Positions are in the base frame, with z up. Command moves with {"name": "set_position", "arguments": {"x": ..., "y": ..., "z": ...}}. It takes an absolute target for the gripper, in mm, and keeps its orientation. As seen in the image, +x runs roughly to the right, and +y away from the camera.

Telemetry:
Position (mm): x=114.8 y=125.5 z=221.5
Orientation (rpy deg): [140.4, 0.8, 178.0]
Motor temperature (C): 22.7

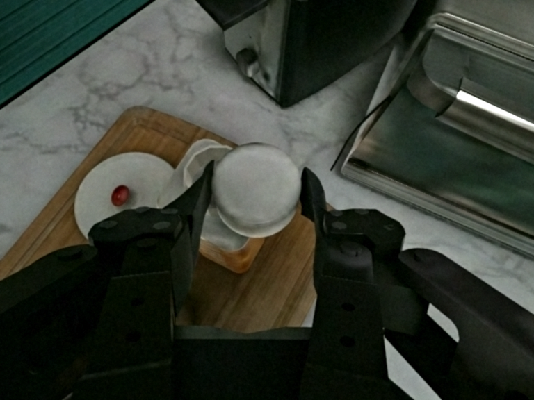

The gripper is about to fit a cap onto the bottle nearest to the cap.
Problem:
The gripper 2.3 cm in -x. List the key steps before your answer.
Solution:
Now at x=114.8 y=125.5 z=221.5
Move by x=-23.0 y=0.0 z=0.0
x: 114.8 - 23.0 = 91.8
y: 125.5 + 0.0 = 125.5
z: 221.5 + 0.0 = 221.5
Answer: {"name": "set_position", "arguments": {"x": 91.8, "y": 125.5, "z": 221.5}}
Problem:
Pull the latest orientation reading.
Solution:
[140.4, 0.8, 178.0]
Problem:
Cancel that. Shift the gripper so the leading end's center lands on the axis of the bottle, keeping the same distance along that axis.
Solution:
{"name": "set_position", "arguments": {"x": 94.0, "y": 139.3, "z": 221.5}}
